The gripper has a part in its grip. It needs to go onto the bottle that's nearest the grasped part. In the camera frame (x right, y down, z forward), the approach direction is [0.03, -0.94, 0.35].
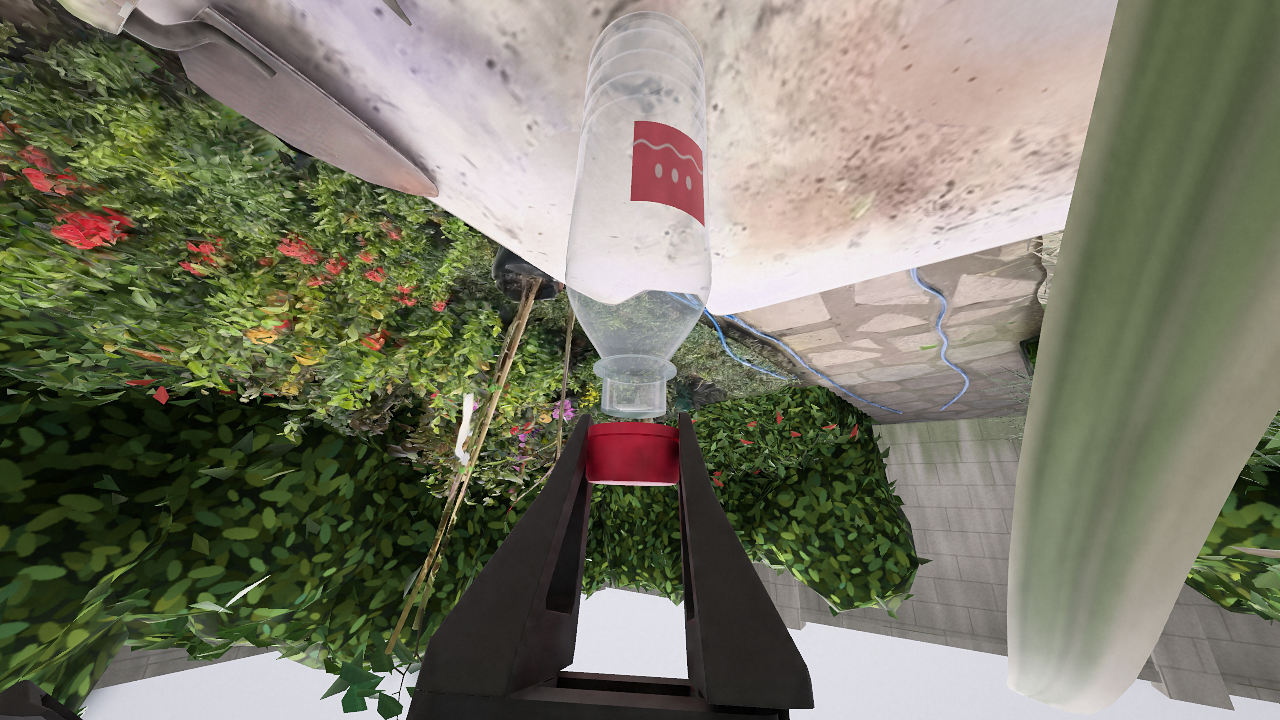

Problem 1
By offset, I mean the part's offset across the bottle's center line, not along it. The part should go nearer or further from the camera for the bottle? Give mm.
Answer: Further, 9 mm.
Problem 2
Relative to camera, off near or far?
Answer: Near
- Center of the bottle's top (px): [633, 411]
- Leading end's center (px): [633, 430]
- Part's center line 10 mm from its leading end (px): [633, 459]
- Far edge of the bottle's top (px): [633, 418]
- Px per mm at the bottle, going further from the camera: 0.6
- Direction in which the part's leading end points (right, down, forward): [0.03, -0.94, 0.33]
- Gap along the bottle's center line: 9 mm
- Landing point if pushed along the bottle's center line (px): [634, 405]
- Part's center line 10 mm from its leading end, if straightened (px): [632, 459]
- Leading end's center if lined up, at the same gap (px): [632, 434]
